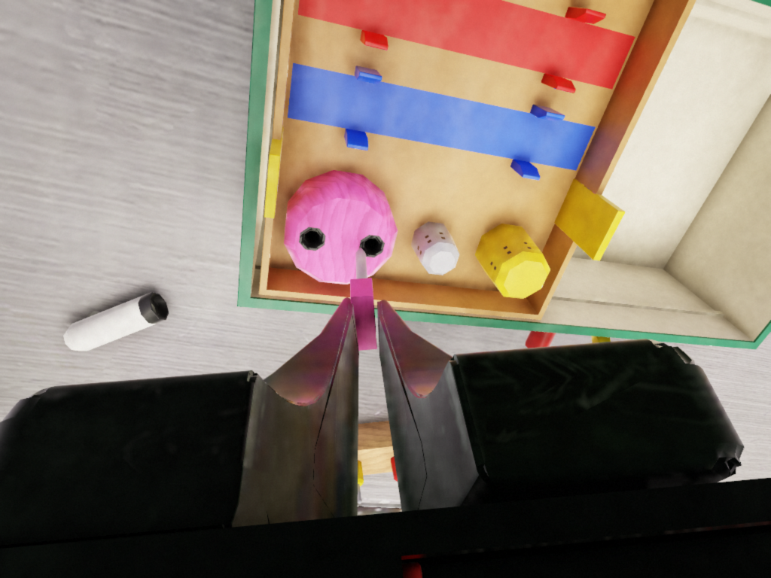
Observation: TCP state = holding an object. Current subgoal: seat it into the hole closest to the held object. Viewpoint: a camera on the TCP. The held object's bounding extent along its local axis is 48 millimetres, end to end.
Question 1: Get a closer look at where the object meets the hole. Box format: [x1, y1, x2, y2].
[310, 210, 410, 310]
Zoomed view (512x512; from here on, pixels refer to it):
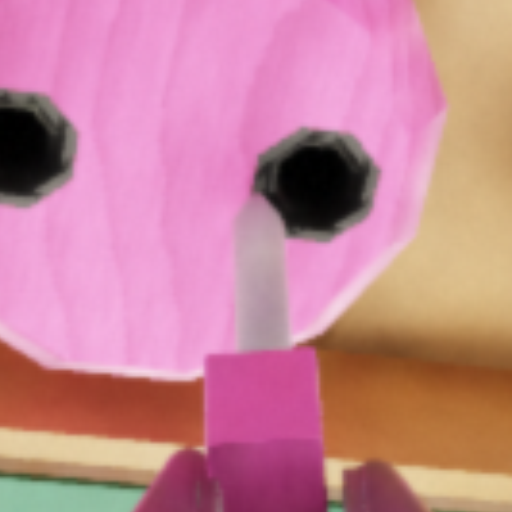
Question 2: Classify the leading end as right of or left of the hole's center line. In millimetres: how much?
left, 4.8 mm
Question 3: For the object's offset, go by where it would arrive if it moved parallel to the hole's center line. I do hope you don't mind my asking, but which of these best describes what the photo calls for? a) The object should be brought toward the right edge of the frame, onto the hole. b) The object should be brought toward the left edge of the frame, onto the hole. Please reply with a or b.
a
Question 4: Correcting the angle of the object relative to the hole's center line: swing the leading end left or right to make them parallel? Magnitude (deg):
left, 5 degrees
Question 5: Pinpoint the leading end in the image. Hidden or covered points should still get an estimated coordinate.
(256, 202)
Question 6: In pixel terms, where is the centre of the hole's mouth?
(315, 185)
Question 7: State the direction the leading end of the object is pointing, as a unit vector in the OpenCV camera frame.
[-0.07, -0.56, 0.82]
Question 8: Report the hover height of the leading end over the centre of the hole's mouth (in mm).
1.7 mm
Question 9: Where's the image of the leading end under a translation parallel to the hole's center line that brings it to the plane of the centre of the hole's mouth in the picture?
(254, 191)
